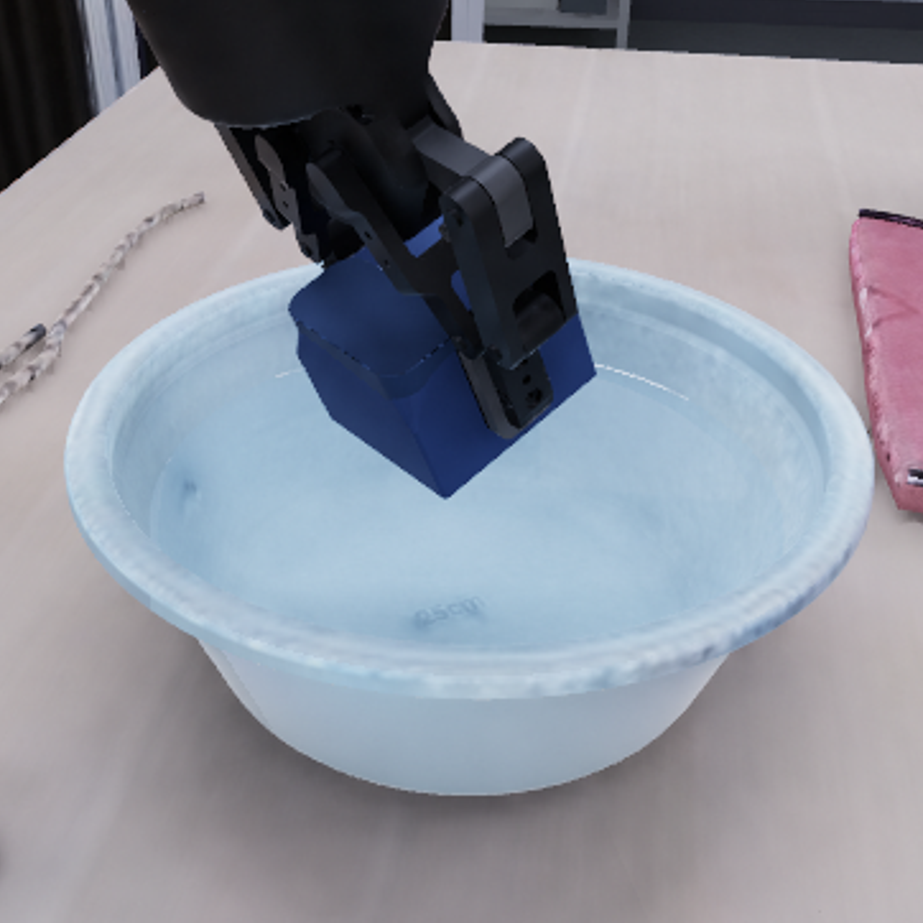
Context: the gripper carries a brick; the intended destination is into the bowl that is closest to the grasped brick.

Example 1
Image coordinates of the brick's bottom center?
x=459, y=397

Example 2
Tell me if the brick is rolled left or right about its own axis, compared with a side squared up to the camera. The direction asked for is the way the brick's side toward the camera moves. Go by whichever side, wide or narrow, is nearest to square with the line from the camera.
Right

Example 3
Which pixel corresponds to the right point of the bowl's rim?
x=810, y=448

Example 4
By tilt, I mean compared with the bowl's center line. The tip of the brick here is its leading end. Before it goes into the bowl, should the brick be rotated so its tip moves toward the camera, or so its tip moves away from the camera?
It should be rotated so its tip moves toward the camera.

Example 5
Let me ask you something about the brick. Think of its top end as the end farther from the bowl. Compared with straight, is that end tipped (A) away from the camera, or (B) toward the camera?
B

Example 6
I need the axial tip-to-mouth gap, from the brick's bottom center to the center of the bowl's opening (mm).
16.3 mm

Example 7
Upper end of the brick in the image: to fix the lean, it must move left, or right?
right

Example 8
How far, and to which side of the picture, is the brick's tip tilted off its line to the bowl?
17° to the right

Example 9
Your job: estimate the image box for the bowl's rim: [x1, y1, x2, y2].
[118, 293, 815, 674]

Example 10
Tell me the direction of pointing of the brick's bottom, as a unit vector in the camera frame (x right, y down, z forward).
[0.30, 0.64, 0.71]

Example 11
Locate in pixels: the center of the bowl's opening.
x=466, y=441

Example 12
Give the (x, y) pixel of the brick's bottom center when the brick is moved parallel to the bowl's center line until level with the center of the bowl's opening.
x=459, y=439
